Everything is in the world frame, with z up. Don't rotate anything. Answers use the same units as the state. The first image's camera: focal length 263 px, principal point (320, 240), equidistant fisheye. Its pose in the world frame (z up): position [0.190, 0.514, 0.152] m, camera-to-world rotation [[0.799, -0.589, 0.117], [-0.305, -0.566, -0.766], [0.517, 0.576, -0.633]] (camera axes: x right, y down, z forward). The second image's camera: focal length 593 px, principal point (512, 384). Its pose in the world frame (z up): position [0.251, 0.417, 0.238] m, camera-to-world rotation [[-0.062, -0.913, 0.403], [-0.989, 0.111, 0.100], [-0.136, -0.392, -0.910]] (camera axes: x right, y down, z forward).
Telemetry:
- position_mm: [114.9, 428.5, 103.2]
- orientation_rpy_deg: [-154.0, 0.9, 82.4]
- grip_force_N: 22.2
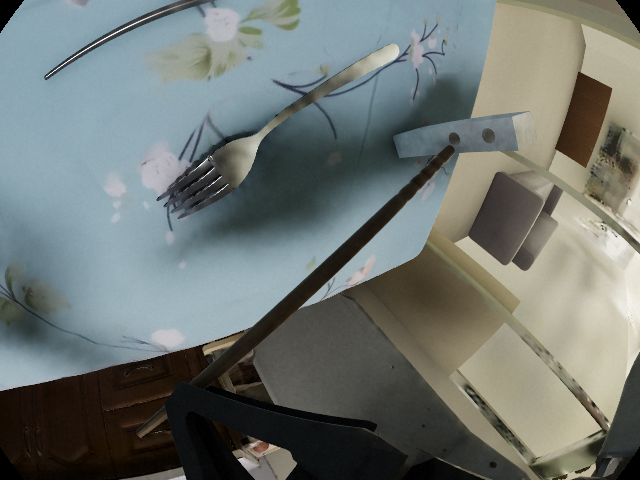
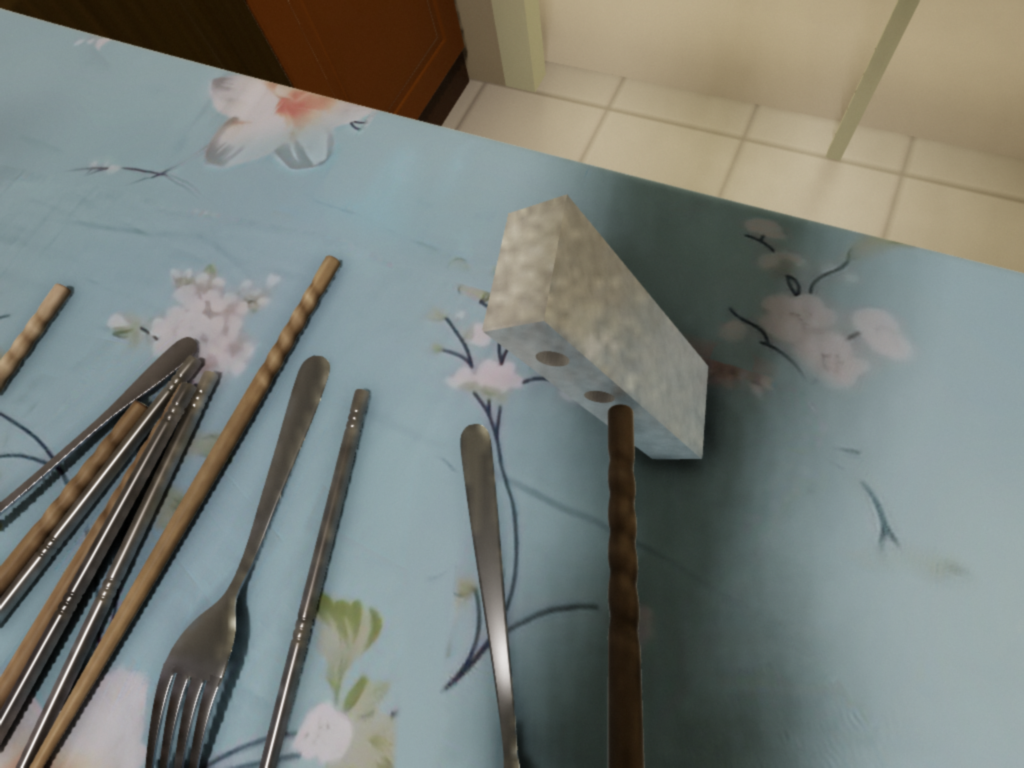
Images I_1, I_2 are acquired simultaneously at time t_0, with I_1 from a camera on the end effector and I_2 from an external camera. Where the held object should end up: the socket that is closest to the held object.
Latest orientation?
[-154.0, 0.9, 82.4]
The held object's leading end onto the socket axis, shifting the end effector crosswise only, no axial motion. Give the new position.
[116.6, 435.2, 102.7]
